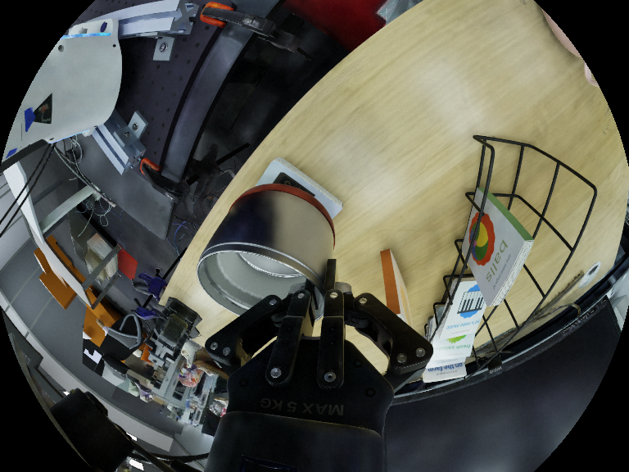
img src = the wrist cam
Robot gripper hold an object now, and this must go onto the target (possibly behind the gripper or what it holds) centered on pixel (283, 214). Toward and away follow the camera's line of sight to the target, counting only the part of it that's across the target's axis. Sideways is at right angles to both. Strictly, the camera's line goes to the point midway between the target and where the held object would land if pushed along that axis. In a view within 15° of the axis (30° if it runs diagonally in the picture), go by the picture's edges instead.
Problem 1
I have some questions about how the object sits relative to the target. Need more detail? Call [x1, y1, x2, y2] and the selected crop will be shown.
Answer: [190, 130, 420, 360]
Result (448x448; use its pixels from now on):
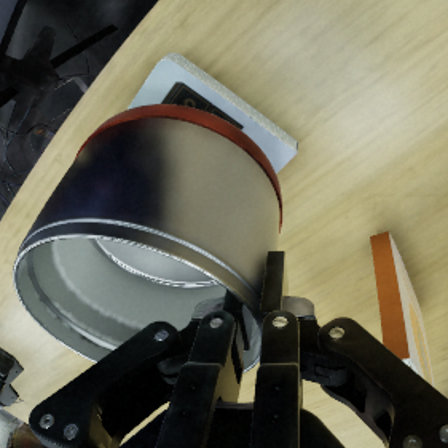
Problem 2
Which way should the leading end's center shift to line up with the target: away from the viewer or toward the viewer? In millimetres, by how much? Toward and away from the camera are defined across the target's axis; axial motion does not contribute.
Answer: Toward, 4.2 mm
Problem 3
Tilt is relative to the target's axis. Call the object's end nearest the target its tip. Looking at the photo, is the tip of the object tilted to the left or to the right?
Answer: To the left.
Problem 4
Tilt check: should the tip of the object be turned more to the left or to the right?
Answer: right
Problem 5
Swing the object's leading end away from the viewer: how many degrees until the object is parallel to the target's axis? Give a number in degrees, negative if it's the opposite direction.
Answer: 6
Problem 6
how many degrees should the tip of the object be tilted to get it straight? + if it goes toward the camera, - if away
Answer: -6°
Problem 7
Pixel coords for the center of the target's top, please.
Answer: (182, 164)
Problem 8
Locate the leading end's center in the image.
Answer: (178, 192)
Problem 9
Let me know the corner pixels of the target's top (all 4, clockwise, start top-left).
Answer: (163, 52), (298, 153), (198, 252), (85, 176)
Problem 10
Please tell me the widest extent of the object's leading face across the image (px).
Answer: 202 px
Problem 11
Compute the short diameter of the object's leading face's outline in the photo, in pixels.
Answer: 149 px
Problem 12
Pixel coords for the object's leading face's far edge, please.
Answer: (151, 249)
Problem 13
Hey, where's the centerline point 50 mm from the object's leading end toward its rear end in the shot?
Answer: (153, 262)
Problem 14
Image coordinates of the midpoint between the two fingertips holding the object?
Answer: (262, 268)
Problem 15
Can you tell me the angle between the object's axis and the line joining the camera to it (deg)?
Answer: 44°
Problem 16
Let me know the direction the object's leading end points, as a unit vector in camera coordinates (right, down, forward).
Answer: [0.13, -0.68, 0.72]
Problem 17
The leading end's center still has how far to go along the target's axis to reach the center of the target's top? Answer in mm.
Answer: 19.5 mm
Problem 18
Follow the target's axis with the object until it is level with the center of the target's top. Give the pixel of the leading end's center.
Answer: (186, 173)
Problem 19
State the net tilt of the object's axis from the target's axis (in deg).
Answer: 7°
